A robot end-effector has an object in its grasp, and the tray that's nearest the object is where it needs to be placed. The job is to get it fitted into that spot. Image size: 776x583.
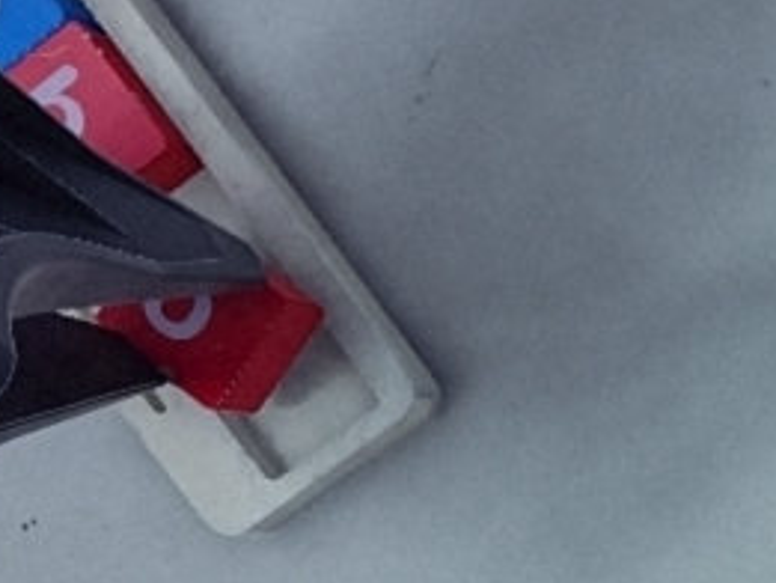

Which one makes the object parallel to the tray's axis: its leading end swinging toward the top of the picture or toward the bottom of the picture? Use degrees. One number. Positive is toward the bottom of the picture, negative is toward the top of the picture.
0

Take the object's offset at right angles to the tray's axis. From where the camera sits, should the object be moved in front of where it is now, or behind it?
behind

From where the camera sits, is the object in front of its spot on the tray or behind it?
in front

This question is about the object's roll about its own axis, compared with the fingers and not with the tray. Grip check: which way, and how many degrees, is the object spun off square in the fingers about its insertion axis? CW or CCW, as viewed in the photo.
CCW 10°

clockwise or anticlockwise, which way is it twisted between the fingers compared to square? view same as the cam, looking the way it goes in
anticlockwise

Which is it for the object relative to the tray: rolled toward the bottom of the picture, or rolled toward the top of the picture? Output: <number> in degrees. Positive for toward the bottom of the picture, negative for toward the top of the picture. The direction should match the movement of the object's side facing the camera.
-17

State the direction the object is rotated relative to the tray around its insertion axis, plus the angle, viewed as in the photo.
counterclockwise, 17°

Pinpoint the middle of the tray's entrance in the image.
(230, 317)

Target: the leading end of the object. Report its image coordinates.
(233, 321)

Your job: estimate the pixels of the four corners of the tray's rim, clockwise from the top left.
(74, 230), (189, 142), (384, 402), (270, 484)

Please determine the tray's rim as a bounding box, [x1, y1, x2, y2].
[74, 142, 384, 484]

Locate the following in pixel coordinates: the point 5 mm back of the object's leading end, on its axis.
(210, 316)

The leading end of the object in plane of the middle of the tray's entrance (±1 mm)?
yes

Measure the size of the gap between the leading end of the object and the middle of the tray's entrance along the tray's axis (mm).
1 mm

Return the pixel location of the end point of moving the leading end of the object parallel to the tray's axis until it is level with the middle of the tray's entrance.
(236, 321)

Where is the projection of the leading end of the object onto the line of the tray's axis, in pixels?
(228, 316)

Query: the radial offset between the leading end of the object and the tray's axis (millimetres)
2 mm
